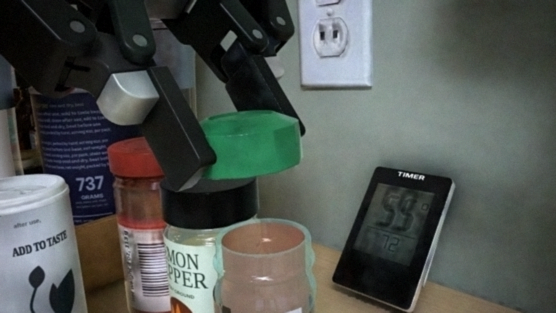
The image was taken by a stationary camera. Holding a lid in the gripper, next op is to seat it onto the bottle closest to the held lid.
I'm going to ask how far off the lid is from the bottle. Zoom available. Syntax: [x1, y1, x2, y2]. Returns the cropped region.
[160, 60, 380, 280]
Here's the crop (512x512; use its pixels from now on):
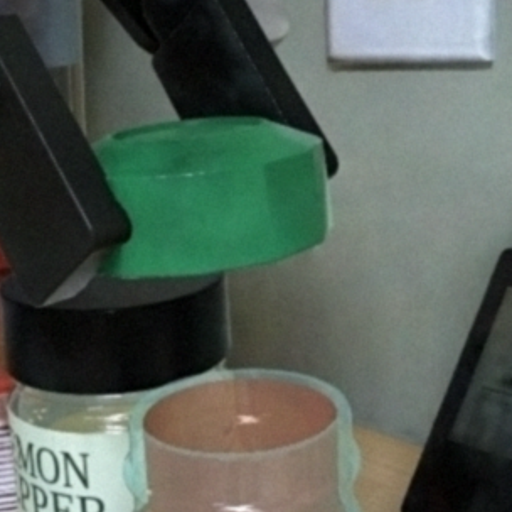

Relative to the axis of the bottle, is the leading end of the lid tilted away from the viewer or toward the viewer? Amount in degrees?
1.4° toward

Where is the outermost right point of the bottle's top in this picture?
(351, 402)

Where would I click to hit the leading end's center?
(199, 241)

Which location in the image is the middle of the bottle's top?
(239, 408)

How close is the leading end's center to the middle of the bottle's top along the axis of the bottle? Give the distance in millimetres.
26.4 mm

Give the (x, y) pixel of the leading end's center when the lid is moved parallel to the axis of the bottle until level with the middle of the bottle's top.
(208, 402)

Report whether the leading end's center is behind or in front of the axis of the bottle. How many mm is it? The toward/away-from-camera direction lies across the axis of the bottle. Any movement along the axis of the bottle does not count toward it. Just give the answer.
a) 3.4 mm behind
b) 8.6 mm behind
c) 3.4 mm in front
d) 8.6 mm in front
a

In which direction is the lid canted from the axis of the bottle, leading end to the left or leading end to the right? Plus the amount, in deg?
3.0° right

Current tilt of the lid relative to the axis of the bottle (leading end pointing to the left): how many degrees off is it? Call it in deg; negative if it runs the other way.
-3.0

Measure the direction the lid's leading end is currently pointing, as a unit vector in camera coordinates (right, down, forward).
[0.09, 0.97, 0.21]

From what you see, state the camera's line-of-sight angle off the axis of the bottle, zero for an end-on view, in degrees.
66.7

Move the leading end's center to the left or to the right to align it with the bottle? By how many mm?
4.9 mm right

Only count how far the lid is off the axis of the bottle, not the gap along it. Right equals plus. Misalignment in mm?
-4.9 mm
